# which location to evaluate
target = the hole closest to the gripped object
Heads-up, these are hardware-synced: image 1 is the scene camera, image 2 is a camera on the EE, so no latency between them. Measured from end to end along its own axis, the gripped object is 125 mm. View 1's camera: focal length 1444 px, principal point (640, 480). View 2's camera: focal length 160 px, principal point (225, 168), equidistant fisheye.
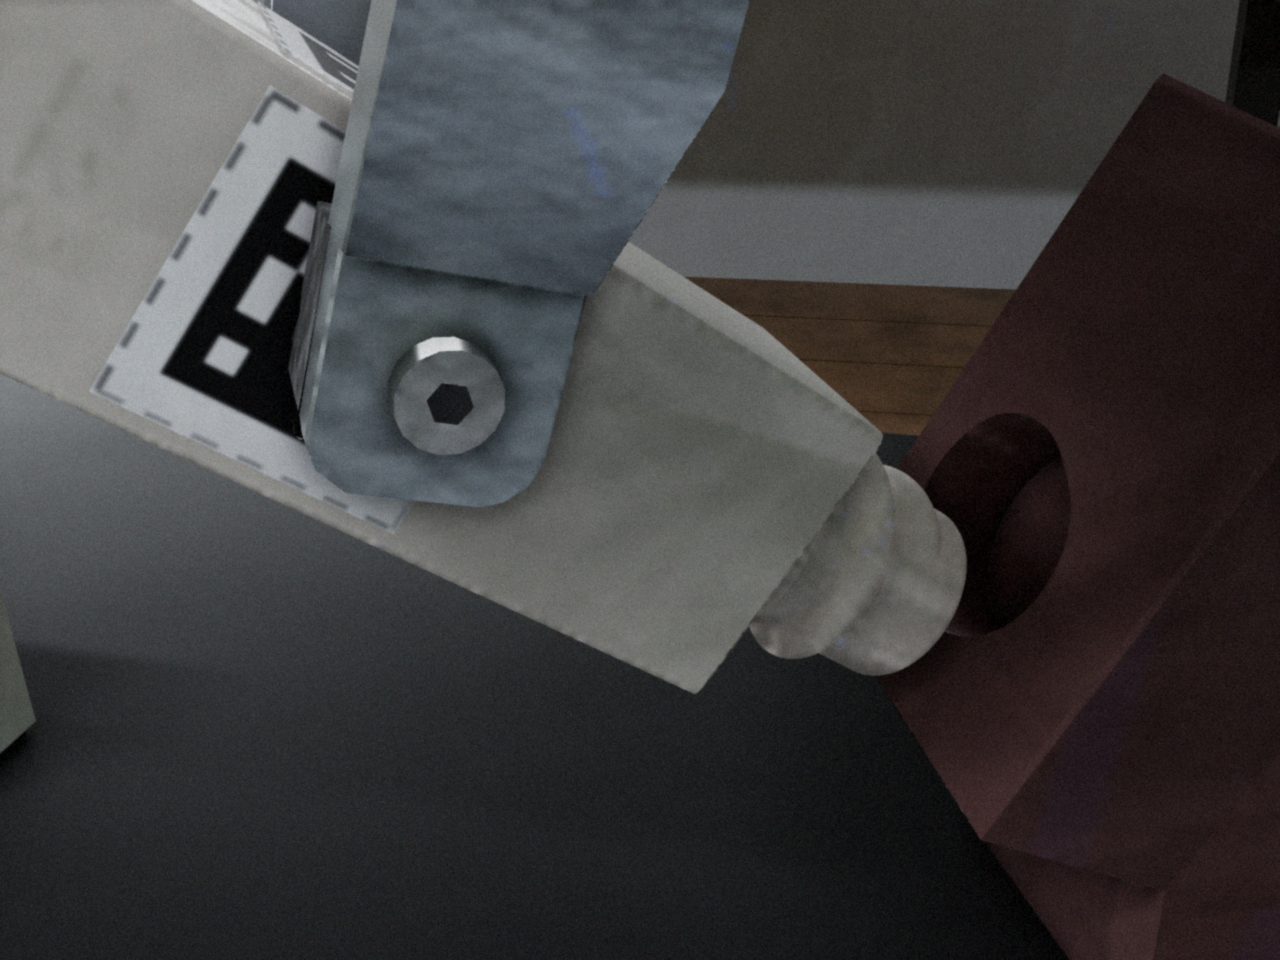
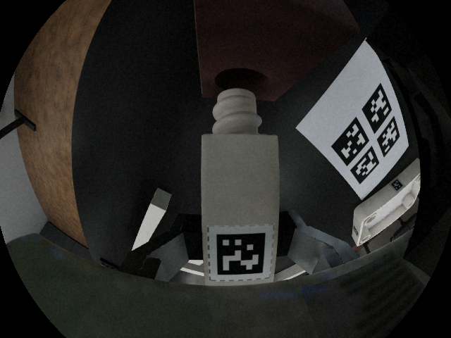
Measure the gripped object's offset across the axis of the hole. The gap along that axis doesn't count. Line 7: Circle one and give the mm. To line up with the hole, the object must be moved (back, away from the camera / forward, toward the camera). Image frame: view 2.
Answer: Forward, toward the camera, 11.7 mm

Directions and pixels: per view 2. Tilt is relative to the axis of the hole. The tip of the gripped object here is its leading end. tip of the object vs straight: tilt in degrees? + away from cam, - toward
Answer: +7°

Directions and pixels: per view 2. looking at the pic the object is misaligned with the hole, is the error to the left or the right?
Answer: to the left

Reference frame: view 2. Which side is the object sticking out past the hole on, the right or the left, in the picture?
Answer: left
